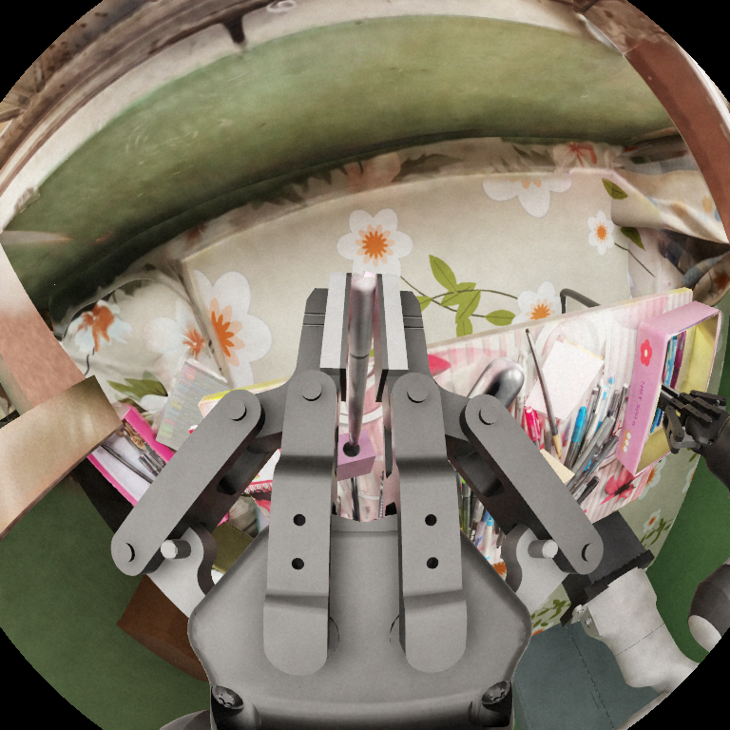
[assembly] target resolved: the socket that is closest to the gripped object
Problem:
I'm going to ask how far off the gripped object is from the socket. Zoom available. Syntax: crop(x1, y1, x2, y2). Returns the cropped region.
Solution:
crop(320, 390, 420, 490)
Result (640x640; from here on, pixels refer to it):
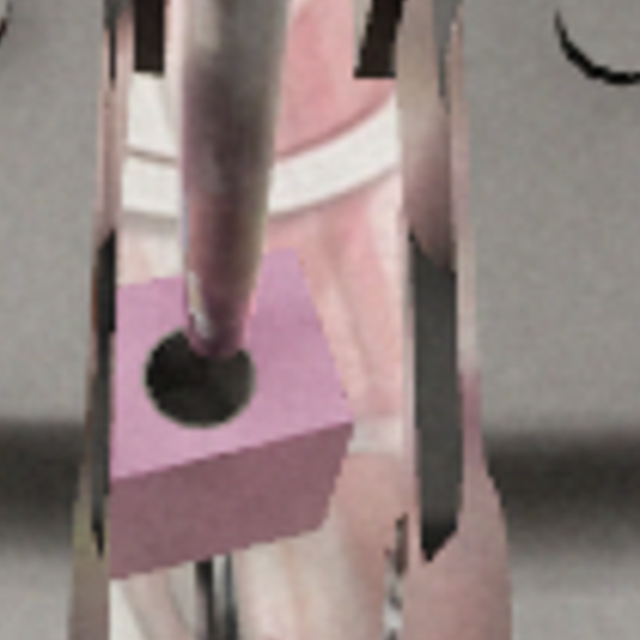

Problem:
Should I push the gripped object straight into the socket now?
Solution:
Not yet. Tilt the gripped object's tail end 4° farther from the camera, pivoting on its leading end. Then push it straight in.

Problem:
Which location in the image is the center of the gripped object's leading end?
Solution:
(216, 335)

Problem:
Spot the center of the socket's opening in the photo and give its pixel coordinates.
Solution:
(199, 376)

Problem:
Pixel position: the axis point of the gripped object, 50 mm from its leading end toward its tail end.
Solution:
(226, 165)

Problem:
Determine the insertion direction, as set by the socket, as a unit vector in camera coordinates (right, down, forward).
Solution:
[-0.08, 0.61, 0.79]

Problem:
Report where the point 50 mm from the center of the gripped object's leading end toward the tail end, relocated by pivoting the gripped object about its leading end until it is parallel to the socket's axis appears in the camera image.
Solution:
(242, 132)

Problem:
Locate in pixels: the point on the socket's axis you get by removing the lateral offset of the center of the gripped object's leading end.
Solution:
(203, 341)
